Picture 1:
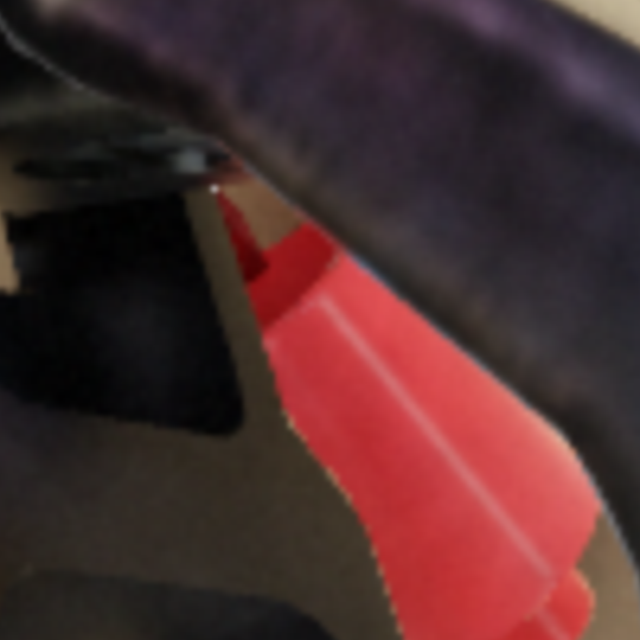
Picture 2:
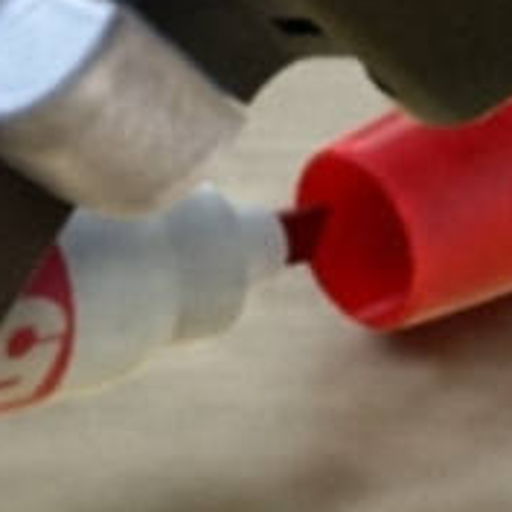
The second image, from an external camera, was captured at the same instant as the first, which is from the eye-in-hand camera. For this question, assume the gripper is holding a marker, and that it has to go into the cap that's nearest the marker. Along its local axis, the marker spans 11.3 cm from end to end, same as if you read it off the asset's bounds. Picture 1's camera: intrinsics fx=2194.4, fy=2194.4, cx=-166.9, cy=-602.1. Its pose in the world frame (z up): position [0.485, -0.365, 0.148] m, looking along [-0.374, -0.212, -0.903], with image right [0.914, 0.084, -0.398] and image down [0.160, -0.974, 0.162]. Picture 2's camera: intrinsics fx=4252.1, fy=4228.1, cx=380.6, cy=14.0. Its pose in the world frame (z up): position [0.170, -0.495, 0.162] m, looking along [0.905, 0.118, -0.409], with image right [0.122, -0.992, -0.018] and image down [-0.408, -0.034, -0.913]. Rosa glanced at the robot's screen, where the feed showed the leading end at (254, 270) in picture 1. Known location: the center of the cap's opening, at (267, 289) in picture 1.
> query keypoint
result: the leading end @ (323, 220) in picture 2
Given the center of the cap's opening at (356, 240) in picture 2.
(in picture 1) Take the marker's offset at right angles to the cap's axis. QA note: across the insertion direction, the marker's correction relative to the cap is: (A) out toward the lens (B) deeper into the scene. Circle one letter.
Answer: B
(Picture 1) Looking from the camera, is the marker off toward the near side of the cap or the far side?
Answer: Near side
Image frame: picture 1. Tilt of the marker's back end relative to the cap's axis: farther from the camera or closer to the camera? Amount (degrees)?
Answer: closer, 9 degrees
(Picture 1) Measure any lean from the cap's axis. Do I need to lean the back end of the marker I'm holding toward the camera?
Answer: No.
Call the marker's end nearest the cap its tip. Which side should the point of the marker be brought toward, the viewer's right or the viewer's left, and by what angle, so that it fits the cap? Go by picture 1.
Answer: The viewer's left, 4°
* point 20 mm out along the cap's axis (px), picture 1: (77, 57)
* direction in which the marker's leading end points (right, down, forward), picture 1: [0.68, 0.73, 0.02]
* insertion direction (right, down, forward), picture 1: [0.64, 0.76, -0.15]
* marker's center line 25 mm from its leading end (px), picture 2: (69, 272)
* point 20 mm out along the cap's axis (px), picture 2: (160, 323)
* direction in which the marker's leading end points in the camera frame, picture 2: [0.75, -0.12, 0.65]
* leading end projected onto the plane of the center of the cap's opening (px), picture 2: (343, 211)
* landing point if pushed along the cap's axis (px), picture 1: (276, 296)
